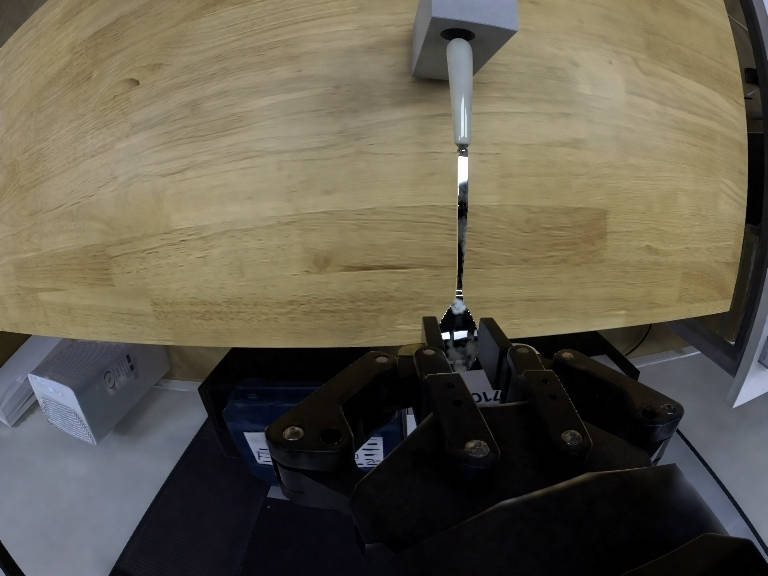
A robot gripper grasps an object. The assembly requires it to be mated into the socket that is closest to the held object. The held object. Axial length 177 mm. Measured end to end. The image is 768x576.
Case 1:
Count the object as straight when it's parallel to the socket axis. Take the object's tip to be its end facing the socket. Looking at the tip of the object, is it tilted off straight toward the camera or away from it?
Away

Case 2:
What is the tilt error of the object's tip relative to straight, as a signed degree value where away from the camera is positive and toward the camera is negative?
+6°

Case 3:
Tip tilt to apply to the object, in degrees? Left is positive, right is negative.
-3°
